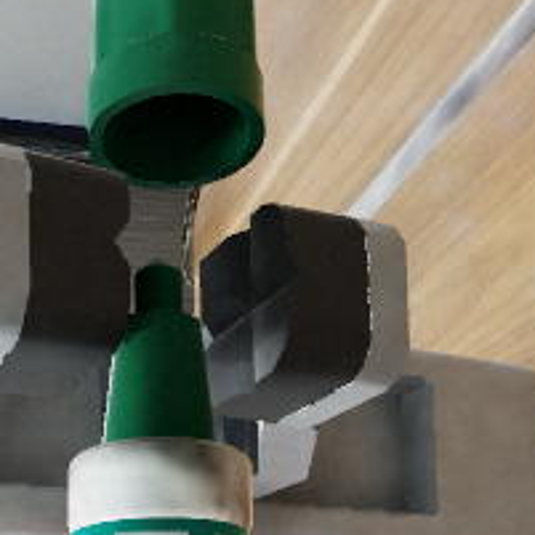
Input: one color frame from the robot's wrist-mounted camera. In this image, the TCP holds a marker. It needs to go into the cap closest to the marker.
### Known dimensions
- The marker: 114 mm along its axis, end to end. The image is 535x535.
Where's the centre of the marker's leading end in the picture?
(158, 256)
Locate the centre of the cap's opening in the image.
(175, 141)
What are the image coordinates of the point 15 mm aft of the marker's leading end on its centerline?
(159, 409)
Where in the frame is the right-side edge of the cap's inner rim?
(251, 137)
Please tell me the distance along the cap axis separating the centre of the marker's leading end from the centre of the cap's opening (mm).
13.4
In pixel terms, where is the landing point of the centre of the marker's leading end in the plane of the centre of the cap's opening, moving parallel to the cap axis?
(155, 122)
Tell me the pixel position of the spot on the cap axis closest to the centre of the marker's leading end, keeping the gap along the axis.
(178, 271)
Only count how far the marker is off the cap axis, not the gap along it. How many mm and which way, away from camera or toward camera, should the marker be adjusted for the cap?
3.3 mm away from the camera.
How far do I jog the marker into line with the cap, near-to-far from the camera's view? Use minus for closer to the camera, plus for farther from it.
+3.3 mm
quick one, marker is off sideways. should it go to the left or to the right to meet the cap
to the right
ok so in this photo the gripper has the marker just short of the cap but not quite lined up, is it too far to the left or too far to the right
too far to the left
